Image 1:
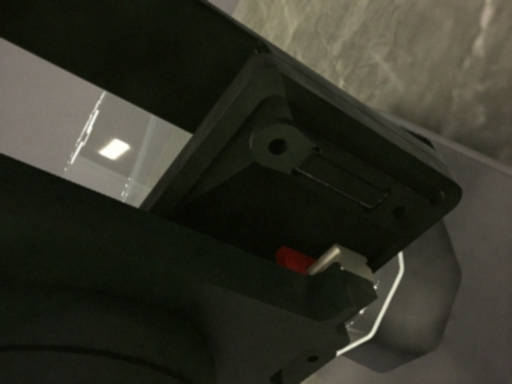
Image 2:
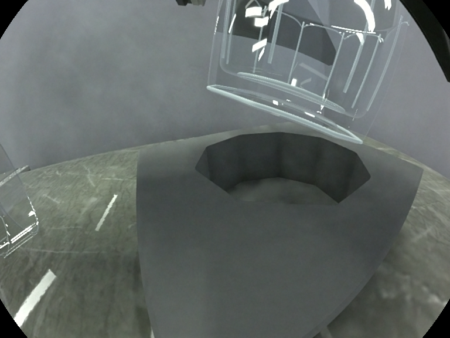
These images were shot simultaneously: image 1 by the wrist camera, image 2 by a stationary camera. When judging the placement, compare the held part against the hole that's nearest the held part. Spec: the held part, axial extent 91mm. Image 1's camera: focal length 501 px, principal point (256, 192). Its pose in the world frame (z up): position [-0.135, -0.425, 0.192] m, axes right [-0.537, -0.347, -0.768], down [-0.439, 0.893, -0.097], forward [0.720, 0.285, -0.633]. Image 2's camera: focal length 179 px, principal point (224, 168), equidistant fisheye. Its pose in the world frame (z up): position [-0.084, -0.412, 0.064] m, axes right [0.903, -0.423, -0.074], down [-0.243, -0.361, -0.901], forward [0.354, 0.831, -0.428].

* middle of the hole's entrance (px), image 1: (368, 269)
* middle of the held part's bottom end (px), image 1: (334, 269)
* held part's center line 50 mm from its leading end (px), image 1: (216, 222)
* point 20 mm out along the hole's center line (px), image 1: (332, 269)
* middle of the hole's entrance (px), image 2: (283, 153)
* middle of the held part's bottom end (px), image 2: (285, 110)
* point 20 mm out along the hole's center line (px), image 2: (284, 105)
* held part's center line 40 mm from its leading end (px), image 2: (310, 20)
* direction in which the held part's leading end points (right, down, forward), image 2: [-0.23, 0.85, 0.47]
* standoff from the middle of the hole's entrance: 18.1 mm
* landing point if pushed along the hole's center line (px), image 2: (284, 152)
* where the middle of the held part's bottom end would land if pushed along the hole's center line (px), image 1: (366, 269)
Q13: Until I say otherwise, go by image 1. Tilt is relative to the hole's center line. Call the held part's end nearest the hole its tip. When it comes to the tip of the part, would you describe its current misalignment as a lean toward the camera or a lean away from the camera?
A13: Toward
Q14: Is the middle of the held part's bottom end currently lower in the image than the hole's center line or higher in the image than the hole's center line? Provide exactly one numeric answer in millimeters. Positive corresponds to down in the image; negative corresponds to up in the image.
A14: -0.2
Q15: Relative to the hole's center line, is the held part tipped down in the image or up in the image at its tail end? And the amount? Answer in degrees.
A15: up, 17°
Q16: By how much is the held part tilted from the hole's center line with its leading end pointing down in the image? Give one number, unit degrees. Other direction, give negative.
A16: 17
